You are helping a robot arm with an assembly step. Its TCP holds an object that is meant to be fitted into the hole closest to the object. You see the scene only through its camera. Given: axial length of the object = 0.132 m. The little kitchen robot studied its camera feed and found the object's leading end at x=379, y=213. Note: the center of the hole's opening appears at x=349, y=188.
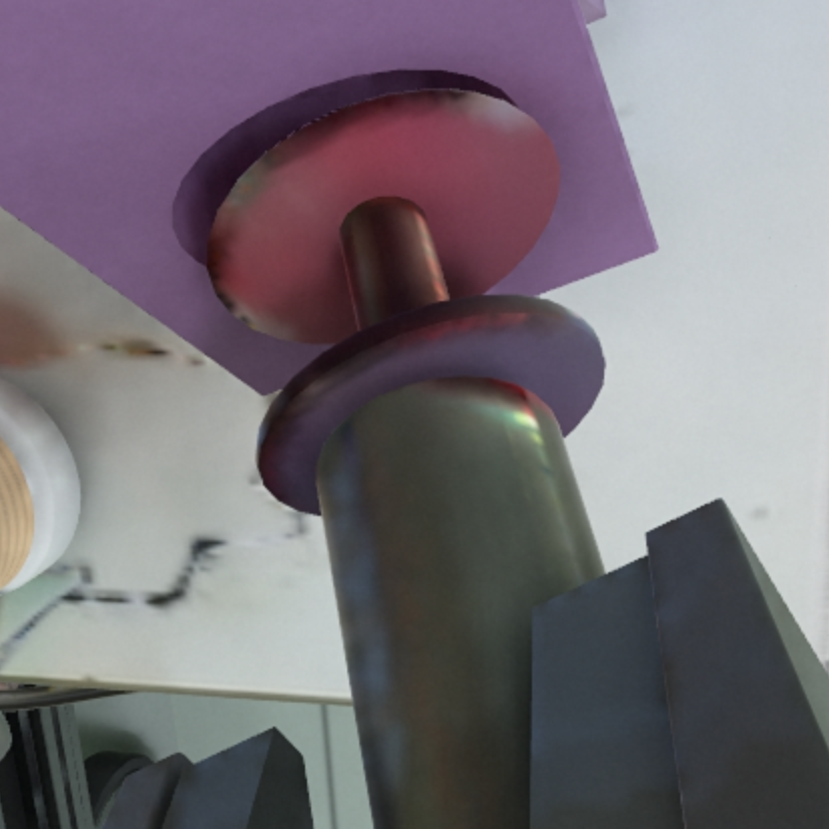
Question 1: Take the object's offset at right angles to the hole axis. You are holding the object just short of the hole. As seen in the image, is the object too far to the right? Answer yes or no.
Yes

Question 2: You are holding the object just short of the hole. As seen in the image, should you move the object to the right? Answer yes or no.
No

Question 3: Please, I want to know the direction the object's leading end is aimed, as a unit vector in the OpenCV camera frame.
[-0.21, -0.82, 0.53]

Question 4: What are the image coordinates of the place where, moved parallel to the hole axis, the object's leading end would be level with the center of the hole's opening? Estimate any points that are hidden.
x=372, y=181

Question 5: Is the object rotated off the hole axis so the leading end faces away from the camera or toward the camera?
away
